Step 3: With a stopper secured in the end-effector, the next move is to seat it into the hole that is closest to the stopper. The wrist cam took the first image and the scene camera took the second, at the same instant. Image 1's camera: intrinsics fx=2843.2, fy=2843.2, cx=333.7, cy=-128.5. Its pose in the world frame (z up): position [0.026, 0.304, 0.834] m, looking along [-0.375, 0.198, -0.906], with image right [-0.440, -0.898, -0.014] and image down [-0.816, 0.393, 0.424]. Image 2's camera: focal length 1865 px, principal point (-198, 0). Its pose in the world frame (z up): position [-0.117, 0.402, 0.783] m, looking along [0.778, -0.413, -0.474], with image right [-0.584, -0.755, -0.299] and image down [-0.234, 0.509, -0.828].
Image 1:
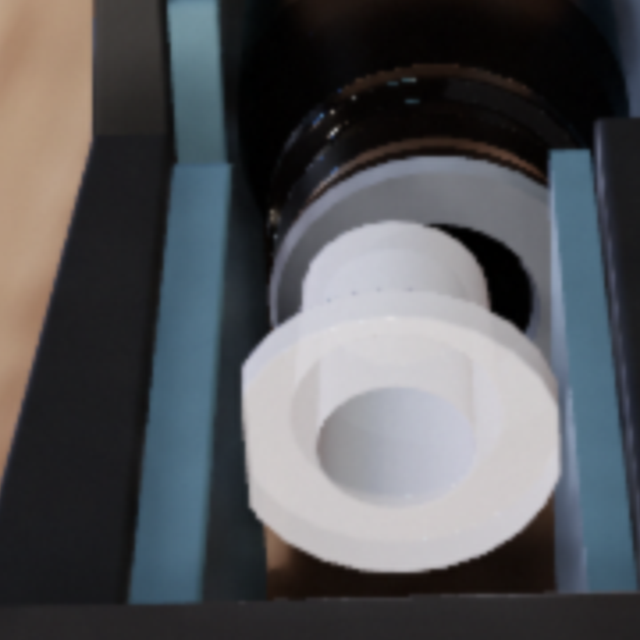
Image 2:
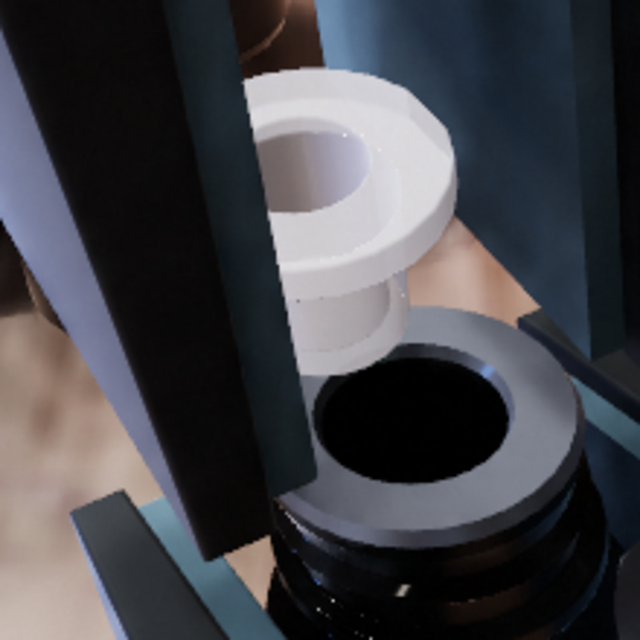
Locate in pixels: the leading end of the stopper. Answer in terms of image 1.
(394, 293)
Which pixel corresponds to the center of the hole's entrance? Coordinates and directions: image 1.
(438, 311)
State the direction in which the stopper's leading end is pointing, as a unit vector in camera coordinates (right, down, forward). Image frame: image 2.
[0.28, 0.79, 0.55]
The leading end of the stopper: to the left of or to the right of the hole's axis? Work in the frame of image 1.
Left
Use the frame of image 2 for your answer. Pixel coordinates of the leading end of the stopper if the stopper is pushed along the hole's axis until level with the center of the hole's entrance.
(338, 378)
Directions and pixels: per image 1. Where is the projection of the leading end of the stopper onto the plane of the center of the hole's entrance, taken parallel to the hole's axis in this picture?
(394, 240)
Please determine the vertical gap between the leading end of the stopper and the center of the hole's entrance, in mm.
5.3 mm
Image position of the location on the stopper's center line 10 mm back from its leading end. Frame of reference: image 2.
(302, 194)
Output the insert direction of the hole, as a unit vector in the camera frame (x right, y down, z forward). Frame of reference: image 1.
[0.01, -0.42, 0.91]
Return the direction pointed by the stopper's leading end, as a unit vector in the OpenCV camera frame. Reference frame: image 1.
[0.01, -0.50, 0.86]
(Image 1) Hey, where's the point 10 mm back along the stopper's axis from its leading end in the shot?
(396, 417)
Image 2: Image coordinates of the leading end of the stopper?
(323, 314)
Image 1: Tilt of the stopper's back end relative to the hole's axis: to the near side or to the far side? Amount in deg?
Far side, 5.2°
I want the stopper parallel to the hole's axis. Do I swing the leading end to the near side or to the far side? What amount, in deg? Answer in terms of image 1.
Far side, 5.2°
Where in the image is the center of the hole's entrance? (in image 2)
(411, 411)
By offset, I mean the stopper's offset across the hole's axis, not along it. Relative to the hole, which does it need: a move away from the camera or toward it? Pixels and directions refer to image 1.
away
